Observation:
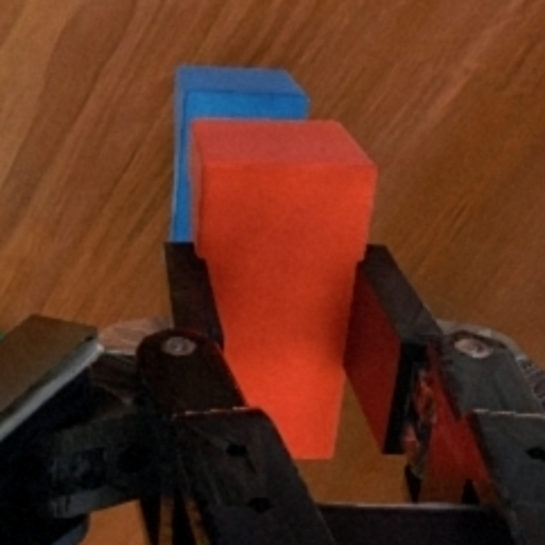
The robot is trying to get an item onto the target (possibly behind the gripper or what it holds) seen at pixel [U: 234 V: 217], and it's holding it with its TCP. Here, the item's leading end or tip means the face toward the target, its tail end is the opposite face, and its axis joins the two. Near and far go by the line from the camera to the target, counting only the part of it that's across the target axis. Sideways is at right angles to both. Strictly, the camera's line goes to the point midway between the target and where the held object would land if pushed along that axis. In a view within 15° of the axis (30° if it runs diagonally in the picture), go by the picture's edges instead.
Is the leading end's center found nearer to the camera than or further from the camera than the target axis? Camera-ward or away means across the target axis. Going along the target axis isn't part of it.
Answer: Nearer
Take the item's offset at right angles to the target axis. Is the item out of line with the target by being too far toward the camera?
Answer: Yes
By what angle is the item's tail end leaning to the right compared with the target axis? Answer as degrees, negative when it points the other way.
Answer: -1
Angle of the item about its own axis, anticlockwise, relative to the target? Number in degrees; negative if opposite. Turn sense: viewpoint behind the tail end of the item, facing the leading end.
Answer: +1
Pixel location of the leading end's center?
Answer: (251, 259)
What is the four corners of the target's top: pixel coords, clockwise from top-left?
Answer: (184, 90), (311, 95), (279, 329), (166, 325)
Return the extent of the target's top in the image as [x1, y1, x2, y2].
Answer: [166, 90, 311, 329]
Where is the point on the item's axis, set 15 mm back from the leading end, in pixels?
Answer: (261, 289)
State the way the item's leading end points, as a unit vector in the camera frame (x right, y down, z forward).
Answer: [0.01, -0.44, 0.90]
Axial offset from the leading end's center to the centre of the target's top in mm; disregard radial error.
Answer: 31.0 mm
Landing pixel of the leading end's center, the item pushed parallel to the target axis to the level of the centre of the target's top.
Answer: (232, 207)
